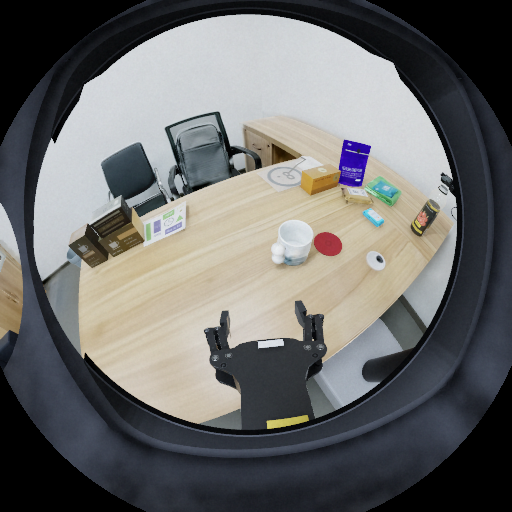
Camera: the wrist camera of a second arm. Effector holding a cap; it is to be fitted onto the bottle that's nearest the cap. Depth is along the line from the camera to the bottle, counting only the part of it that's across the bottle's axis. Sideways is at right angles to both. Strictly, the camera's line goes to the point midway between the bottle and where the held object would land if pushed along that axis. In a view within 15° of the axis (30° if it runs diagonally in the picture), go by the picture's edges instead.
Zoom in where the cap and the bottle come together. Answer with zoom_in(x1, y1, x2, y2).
zoom_in(390, 120, 490, 220)
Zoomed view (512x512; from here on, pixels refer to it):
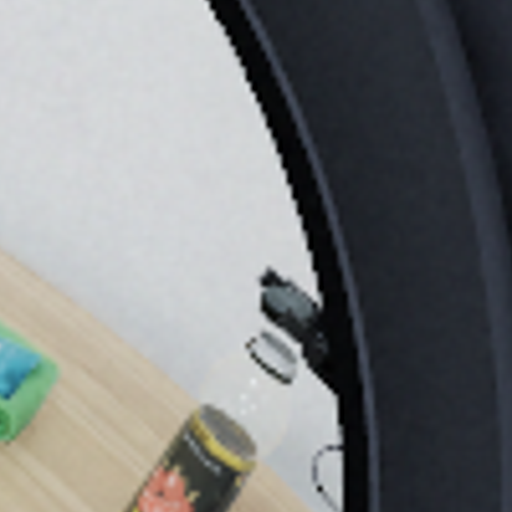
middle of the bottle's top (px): (279, 347)
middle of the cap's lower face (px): (284, 316)
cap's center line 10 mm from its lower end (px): (287, 304)
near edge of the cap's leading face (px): (279, 328)
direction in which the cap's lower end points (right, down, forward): [0.36, 0.58, 0.73]
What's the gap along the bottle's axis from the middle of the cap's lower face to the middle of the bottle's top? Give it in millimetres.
Can't tell exactly from this far: about 0 to 70 mm. A closer look would help.
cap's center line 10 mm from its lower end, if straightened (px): (291, 305)
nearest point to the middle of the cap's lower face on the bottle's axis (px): (291, 325)
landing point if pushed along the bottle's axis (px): (272, 337)
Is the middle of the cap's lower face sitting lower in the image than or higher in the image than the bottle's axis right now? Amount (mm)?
Can't tell exactly from this view: probably between 19.0 mm higher and 4.0 mm higher. A closer look or another angle would help.
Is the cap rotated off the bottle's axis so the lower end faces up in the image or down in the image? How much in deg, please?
down, 13 deg
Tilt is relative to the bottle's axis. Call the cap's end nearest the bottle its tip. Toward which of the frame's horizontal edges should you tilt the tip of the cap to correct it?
Toward the top edge
